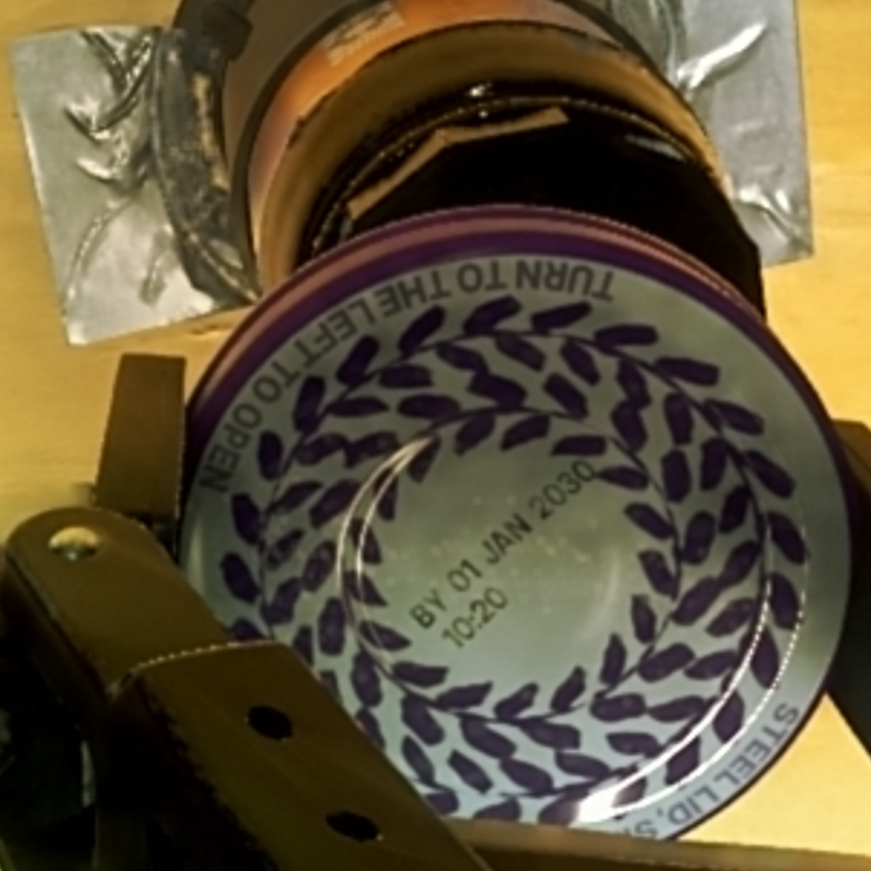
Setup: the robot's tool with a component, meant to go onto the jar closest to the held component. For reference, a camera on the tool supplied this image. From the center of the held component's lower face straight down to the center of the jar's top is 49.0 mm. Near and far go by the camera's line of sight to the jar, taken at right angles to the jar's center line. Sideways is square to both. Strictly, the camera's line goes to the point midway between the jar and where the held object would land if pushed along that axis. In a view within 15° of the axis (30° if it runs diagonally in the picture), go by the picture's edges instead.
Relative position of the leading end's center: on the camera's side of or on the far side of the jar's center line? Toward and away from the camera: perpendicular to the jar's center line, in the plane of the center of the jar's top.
camera's side
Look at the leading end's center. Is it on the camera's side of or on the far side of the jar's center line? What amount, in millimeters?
camera's side, 7.2 mm
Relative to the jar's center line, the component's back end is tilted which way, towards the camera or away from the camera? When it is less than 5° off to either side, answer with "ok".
ok
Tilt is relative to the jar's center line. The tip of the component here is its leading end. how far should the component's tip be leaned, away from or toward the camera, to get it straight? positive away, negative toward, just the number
-3°
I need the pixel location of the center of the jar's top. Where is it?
(540, 344)
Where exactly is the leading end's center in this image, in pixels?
(494, 529)
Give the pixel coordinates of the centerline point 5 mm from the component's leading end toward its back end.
(503, 553)
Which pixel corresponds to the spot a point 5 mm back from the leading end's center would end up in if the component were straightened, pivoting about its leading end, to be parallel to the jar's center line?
(504, 556)
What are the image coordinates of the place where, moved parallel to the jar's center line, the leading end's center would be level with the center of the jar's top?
(426, 335)
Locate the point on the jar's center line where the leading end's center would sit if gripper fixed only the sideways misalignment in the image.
(644, 541)
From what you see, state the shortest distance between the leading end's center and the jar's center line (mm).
14.9 mm
